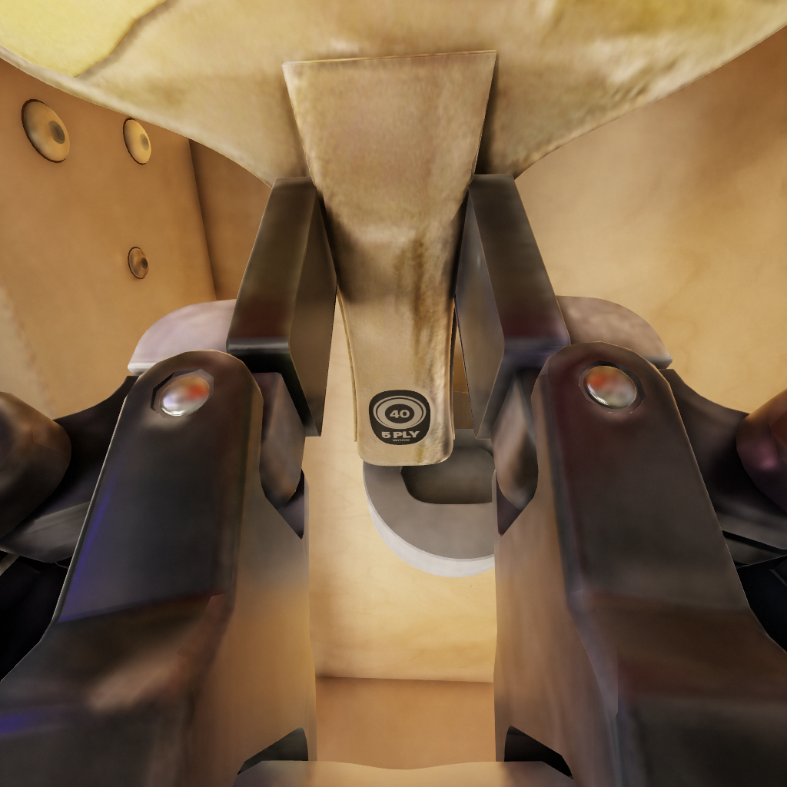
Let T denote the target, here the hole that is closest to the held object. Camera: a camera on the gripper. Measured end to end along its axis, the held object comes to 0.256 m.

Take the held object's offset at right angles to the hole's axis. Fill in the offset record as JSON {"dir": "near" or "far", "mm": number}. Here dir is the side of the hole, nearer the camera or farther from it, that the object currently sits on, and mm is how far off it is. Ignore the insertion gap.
{"dir": "far", "mm": 4}

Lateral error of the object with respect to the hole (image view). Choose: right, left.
Left
